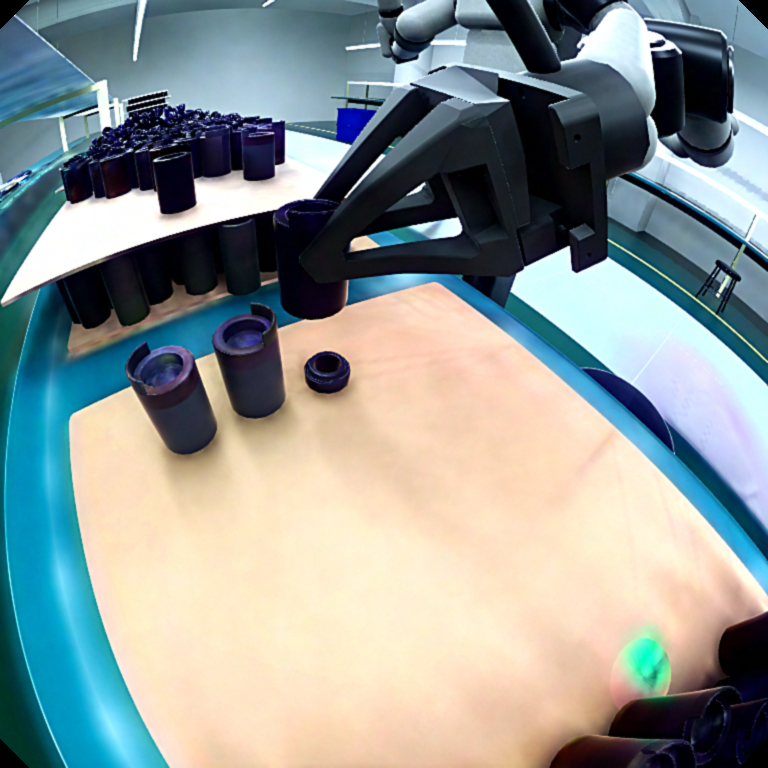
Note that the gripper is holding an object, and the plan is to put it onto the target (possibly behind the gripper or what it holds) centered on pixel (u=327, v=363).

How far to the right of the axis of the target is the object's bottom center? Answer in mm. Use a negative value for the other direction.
-6.0

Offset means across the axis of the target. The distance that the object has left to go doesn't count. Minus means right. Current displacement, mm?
6.0 mm

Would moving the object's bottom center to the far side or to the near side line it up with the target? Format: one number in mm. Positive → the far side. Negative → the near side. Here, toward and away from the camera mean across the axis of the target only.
0.9

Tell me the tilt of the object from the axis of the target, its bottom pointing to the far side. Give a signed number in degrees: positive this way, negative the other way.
5

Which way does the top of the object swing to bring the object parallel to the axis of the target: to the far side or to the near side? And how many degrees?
5° to the far side
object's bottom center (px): (313,298)
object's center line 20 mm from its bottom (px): (313,261)
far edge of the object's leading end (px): (314,279)
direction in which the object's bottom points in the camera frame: [-0.11, 0.62, 0.78]
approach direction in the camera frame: [-0.10, 0.69, 0.72]
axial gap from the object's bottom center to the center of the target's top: 41.1 mm
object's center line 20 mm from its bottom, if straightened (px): (313,259)
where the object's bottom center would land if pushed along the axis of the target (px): (316,364)
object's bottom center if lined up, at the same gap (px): (326,297)
